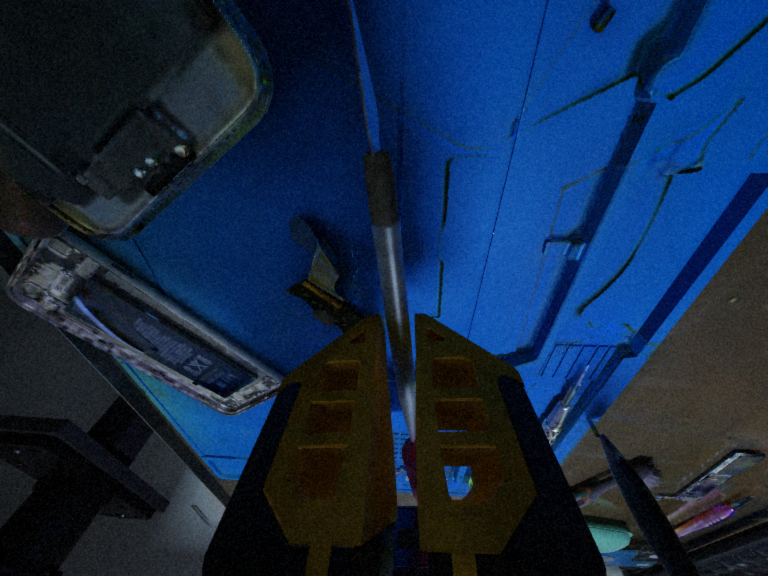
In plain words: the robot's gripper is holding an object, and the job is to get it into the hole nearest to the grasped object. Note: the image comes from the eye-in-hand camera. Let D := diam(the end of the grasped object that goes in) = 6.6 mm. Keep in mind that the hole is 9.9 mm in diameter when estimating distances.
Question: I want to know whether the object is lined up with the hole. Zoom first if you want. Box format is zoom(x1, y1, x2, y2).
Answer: zoom(370, 380, 470, 480)
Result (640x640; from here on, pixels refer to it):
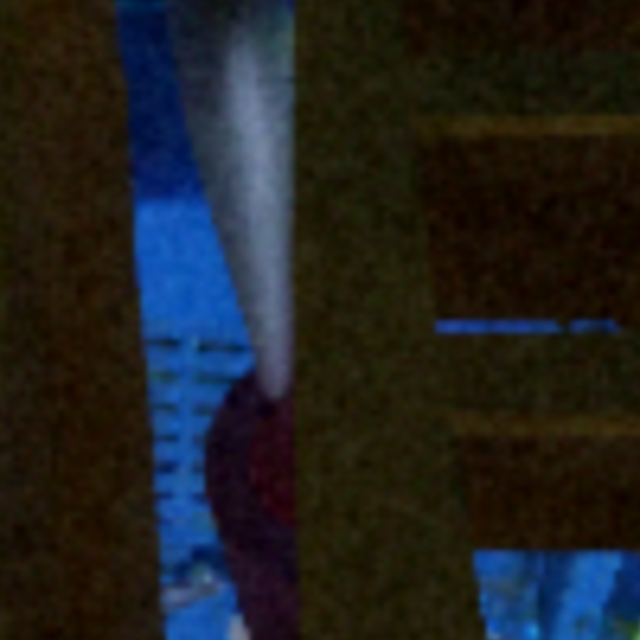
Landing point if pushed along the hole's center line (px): [279, 400]
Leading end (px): [276, 388]

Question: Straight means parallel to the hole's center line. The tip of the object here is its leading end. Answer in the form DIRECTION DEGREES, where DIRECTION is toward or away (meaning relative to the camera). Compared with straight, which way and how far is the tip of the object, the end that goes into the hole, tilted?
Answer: toward 2

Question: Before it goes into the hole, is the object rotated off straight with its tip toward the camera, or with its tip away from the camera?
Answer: It's rotated with its tip toward the camera.
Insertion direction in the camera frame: [0.17, 0.79, 0.58]
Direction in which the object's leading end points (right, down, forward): [0.12, 0.82, 0.56]

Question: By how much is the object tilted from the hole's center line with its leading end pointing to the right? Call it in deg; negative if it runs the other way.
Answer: -3

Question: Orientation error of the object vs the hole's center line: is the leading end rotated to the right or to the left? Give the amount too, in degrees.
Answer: 3° left
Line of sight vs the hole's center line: 24°

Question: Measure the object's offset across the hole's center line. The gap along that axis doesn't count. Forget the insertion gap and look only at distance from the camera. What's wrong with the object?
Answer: Too far from the camera.
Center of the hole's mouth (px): [315, 460]
